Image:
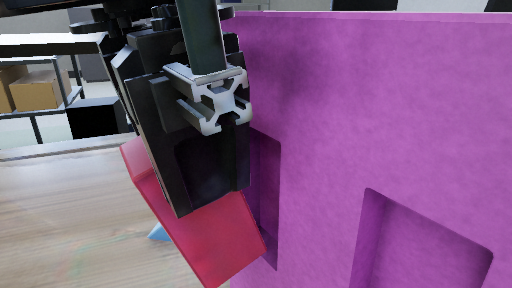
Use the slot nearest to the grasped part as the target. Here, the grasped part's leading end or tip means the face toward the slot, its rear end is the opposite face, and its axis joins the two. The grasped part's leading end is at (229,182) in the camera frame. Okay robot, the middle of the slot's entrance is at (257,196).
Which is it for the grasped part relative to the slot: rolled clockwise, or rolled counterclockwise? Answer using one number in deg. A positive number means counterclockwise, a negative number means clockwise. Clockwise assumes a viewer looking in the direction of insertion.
1.5
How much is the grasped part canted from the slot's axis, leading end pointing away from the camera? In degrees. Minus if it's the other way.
-15.4
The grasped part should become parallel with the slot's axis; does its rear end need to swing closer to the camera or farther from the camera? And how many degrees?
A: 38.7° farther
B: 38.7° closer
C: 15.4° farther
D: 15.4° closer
D
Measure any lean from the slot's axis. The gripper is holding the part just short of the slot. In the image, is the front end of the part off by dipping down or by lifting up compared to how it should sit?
up
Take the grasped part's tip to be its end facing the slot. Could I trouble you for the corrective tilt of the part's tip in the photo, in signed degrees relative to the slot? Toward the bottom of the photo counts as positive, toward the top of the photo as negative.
+12.0°
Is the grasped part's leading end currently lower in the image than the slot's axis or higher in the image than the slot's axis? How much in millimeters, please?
higher, 9.4 mm
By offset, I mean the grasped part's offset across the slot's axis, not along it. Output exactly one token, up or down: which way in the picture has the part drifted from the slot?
up
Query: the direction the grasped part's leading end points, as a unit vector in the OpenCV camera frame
[0.82, -0.49, 0.30]
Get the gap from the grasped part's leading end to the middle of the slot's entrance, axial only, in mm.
11.1 mm
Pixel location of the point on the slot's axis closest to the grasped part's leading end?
(235,205)
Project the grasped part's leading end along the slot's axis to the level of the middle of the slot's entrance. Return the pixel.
(252,174)
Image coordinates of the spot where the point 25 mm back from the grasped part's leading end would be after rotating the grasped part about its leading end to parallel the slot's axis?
(170,203)
